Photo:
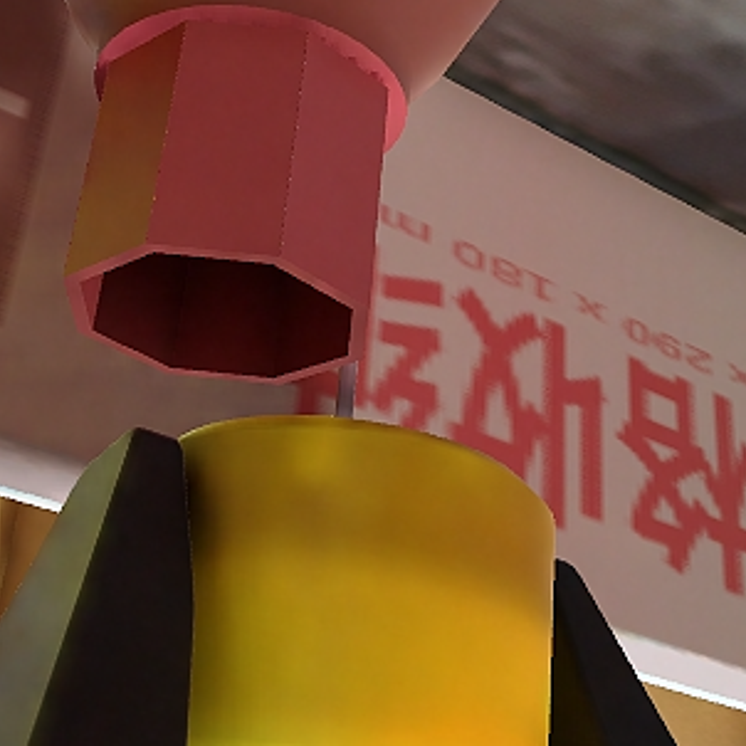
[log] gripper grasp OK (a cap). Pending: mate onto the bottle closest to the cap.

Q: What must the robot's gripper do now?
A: Move the cap 12.6 mm to the left and 3.6 mm further from the camera. Then push it straight on.
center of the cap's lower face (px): [346, 486]
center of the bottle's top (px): [217, 320]
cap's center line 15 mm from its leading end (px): [324, 674]
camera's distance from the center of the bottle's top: 13.0 cm
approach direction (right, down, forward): [0.09, -0.84, 0.53]
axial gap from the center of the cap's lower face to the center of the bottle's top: 15.1 mm
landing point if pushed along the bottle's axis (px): [361, 319]
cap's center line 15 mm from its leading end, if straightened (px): [329, 675]
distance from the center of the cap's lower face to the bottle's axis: 13.1 mm
